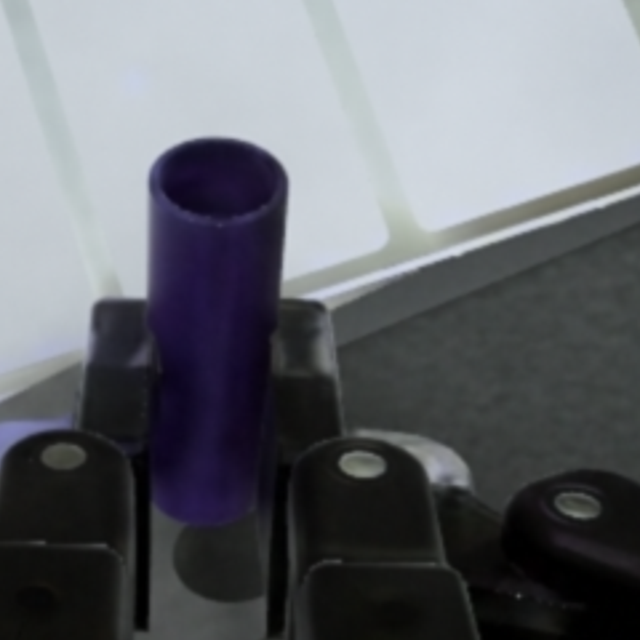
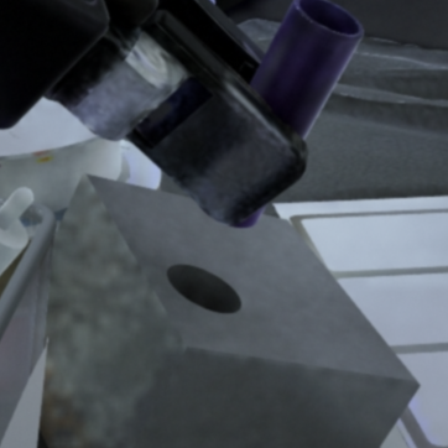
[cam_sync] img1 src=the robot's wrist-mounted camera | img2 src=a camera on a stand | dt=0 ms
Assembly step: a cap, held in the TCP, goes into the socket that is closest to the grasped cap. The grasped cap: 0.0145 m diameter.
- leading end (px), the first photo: [204, 481]
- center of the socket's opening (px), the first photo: [237, 550]
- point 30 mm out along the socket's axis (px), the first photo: [204, 388]
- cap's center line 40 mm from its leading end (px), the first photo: [216, 219]
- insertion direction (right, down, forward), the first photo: [0.14, 0.64, 0.76]
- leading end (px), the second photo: [225, 205]
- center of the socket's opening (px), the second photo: [204, 288]
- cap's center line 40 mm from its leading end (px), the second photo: [316, 39]
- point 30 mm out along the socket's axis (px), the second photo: [269, 166]
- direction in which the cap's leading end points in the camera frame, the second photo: [-0.37, 0.73, 0.57]
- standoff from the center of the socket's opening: 18 mm
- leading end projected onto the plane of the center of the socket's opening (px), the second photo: [188, 277]
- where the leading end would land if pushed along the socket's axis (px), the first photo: [224, 574]

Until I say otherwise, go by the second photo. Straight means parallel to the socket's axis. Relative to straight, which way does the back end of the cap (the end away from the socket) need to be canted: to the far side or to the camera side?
Far side

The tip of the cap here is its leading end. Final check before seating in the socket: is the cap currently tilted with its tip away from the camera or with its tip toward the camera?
It is tilted with its tip 10° away from the camera.

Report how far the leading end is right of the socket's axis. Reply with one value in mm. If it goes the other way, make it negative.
-4

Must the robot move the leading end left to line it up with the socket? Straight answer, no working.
no

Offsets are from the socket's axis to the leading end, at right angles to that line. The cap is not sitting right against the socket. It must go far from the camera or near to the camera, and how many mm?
Near to the camera, by 1 mm.

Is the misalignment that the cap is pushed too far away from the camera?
Yes
